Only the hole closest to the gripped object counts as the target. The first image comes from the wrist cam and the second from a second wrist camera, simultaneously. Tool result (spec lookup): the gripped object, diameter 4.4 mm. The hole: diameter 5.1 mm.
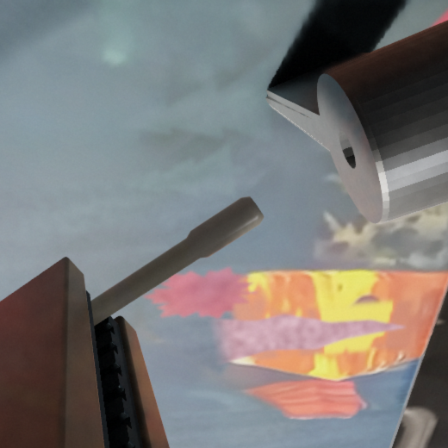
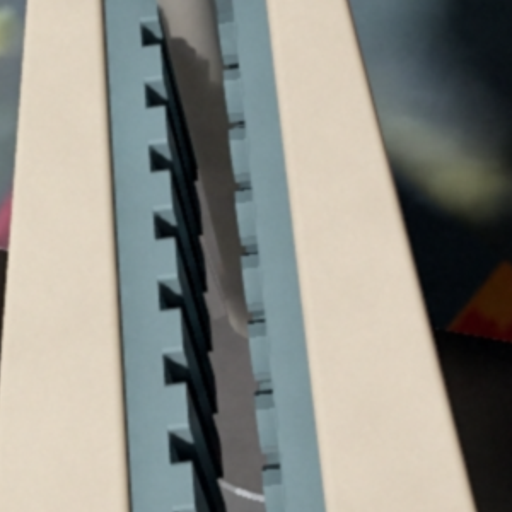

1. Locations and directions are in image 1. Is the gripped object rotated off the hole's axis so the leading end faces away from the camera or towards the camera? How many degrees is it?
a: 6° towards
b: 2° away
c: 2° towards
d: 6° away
b
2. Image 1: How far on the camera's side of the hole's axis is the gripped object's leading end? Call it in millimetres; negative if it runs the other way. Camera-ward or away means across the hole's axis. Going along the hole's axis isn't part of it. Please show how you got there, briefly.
Image 1: leading end at (256, 206), hole at (347, 149)
Image 2: leading end at (257, 319), hole at (282, 396)
Let g be the gap along the axis, d the offset away from image 1's camera, and s the offset downward in image 1
s ≈ 2.9 mm
In image 1 it looks 12.2 mm out along the axis: 0.98 g + 0.21 d = 12.2
In image 2 it looks -3.1 mm across the axis (right is positive): -0.71 d - 0.7 s = -3.1
Solving: g = 12.1 mm, d = 1.5 mm
So: -1.5
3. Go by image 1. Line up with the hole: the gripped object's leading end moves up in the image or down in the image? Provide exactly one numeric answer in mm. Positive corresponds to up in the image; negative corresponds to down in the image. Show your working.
Leading end at (256, 206), hole at (347, 149)
Gap along the axis ≈ 12.2 mm
Pushed straight in, it lands at (352, 172)
Its miss has a component of 23.4 px down in the image
Scale that way ≈ 7.97 px/mm
Offset = 23.4 / 7.97 = 2.9 mm
So: +2.9
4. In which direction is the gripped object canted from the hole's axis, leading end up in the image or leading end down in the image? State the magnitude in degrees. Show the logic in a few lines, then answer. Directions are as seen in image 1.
Leading end at (256, 206)
20 mm back along its center line: (134, 286)
If it were straight, that would be at (119, 255)
The difference has a component of 33.8 px down in the image
At about 6.94 px/mm, that's 33.8 / 6.94 = 4.9 mm
Its back end leans asin(4.9 / 20) = 14° that way, so its leading end points up in the image
So: Up, 14°
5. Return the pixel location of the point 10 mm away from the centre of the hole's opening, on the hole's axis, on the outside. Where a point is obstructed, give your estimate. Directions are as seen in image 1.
(266, 179)
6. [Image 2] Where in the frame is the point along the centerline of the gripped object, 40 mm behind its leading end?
(194, 38)
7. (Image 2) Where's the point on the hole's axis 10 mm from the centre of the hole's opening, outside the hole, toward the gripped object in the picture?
(294, 331)
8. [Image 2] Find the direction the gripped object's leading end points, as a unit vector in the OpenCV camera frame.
[0.07, 0.53, 0.85]
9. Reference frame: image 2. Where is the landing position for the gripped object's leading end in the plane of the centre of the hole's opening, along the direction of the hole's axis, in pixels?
(245, 400)
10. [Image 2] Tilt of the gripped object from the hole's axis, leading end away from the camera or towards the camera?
Away
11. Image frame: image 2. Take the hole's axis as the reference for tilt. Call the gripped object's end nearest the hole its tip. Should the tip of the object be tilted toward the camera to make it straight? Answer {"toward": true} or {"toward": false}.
{"toward": true}
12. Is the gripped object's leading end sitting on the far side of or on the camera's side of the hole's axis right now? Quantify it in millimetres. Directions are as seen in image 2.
Camera's side, 1.0 mm
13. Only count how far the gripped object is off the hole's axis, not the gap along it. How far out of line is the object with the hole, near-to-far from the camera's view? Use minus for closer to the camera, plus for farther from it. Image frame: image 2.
-1.0 mm
